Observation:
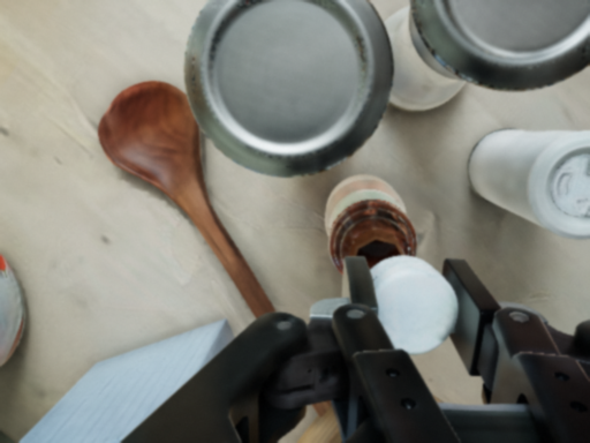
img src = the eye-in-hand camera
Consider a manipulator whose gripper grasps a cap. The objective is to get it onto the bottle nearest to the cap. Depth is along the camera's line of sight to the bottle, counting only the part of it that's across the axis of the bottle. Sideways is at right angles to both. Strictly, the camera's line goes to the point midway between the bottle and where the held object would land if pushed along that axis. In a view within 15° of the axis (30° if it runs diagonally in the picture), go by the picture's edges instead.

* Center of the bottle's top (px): [378, 264]
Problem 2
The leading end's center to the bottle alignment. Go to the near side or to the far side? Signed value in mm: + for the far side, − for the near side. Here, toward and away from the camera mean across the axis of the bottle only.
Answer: -3.1
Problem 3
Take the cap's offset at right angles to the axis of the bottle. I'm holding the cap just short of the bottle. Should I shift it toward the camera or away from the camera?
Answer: I should shift it toward the camera.
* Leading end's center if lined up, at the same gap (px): [387, 292]
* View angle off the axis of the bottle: 16.4°
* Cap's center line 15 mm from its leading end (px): [411, 309]
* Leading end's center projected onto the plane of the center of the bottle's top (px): [390, 268]
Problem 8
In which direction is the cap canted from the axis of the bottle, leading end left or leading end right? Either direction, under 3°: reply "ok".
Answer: Left
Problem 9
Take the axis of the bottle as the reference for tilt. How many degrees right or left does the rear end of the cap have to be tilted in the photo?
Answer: 5.1° left.
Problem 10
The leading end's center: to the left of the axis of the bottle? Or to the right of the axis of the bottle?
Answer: Right
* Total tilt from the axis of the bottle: 5.5°
